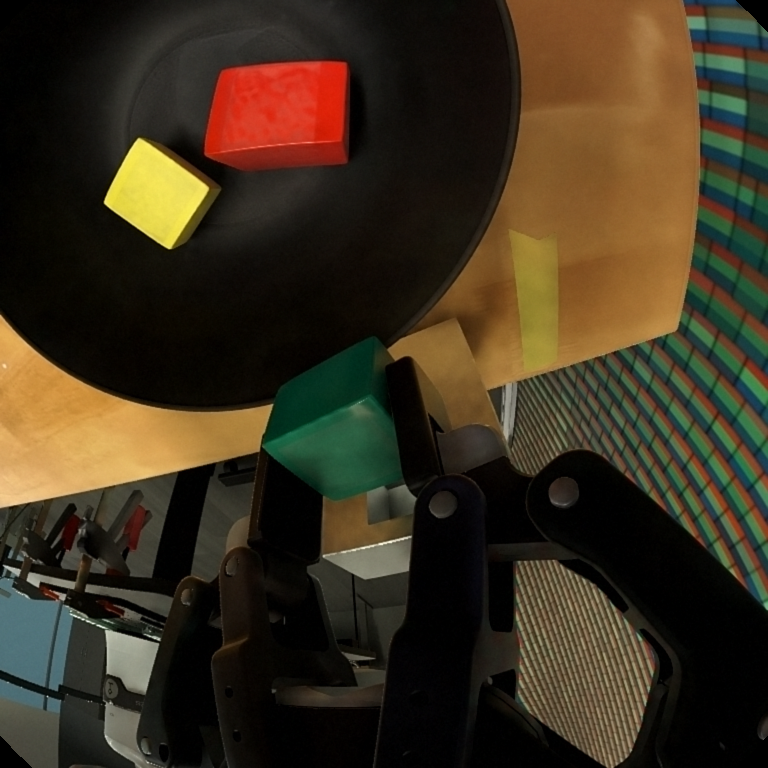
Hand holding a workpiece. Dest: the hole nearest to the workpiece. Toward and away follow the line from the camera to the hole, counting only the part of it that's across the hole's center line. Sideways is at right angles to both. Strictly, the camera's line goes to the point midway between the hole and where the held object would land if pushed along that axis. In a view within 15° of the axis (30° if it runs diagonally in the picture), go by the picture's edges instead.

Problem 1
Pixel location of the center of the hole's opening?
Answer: [414, 479]
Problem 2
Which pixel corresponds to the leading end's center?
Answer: [383, 457]
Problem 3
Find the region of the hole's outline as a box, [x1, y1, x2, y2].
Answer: [364, 435, 473, 525]
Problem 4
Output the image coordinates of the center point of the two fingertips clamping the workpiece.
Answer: [350, 414]
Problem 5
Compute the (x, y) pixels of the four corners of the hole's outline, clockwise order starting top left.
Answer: [364, 465], [457, 435], [473, 495], [367, 525]
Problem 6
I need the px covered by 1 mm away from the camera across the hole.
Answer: 2.4
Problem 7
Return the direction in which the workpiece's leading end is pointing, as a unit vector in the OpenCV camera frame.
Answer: [0.50, 0.66, 0.56]
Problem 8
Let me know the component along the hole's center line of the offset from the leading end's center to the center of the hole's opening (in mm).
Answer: 17 mm
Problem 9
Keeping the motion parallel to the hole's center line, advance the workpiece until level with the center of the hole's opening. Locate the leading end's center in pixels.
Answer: [403, 482]
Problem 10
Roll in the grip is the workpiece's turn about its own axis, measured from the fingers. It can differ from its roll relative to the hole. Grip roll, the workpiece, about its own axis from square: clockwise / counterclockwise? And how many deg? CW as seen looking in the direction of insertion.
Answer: Clockwise, 1°
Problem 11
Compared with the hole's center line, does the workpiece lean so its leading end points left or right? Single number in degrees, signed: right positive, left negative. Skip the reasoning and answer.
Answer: 4
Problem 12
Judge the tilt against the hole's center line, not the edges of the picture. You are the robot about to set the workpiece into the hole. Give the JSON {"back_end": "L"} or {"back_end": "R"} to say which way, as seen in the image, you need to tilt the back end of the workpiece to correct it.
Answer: {"back_end": "R"}
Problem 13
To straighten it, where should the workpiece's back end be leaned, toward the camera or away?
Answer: It should be leaned toward the camera.
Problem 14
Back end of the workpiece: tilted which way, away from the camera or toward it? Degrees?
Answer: Away from the camera, 6°
